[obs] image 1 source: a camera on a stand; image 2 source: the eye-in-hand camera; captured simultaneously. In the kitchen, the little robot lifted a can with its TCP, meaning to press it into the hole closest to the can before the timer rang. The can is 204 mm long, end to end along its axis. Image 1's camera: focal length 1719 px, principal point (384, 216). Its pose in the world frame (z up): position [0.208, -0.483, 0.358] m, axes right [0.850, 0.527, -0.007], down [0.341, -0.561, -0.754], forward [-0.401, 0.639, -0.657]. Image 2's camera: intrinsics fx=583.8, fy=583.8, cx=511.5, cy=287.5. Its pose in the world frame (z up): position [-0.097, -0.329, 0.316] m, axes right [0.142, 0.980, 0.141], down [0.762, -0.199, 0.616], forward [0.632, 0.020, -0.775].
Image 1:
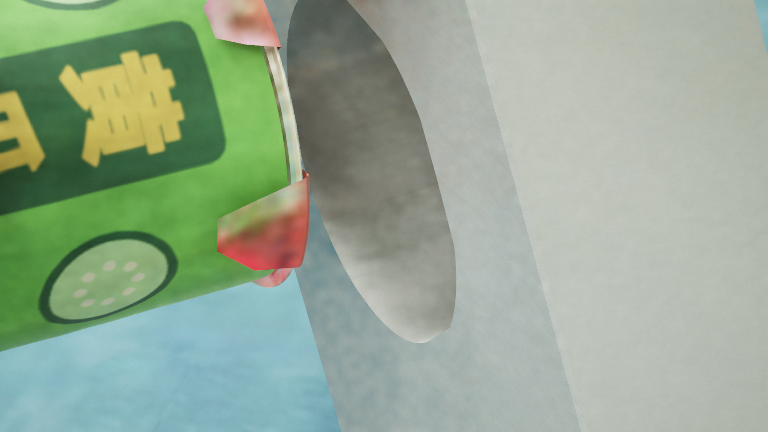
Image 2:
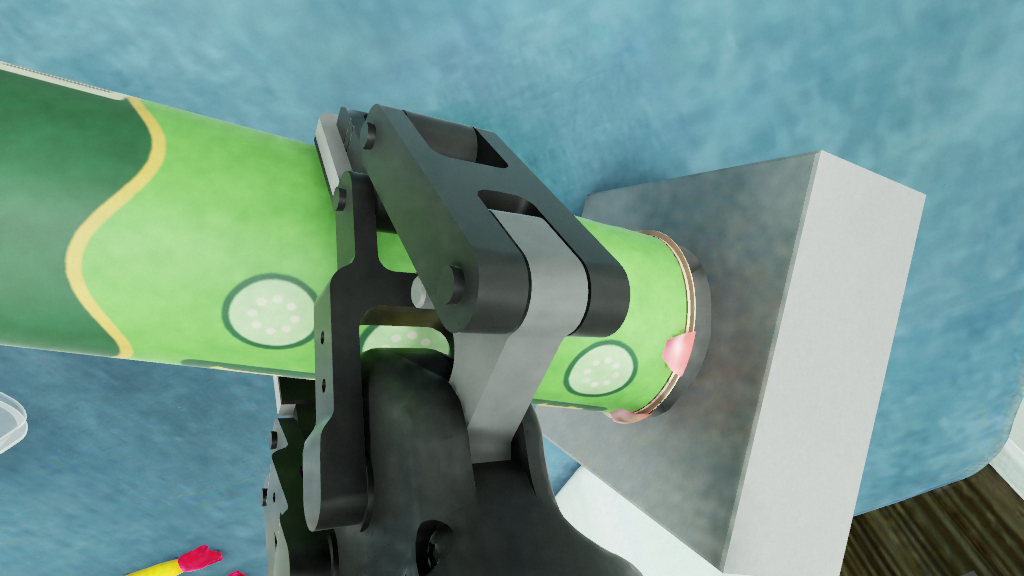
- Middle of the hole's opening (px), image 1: (365, 169)
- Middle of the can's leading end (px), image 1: (230, 105)
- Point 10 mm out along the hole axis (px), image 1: (316, 184)
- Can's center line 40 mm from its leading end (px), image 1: (15, 156)
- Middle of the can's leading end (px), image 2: (628, 326)
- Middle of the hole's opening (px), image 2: (650, 330)
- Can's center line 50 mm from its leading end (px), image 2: (502, 302)
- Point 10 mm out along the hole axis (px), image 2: (629, 325)
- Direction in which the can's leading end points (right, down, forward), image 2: [0.90, 0.18, 0.40]
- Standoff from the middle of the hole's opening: 21.9 mm
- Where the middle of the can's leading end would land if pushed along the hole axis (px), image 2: (678, 338)
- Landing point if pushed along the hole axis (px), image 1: (338, 72)
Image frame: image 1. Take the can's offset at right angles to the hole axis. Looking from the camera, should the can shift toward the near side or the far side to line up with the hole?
Far side
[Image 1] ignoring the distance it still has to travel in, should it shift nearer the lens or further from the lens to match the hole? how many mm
further from the lens, 2.0 mm
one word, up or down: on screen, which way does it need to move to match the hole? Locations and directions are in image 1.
down
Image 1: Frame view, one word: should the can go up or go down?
down
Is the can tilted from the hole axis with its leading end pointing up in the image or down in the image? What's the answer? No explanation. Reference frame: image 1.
Down
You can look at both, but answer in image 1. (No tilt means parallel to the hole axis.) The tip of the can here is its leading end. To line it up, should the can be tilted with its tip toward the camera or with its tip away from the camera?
Tilt it 3.0° with its tip toward the camera.
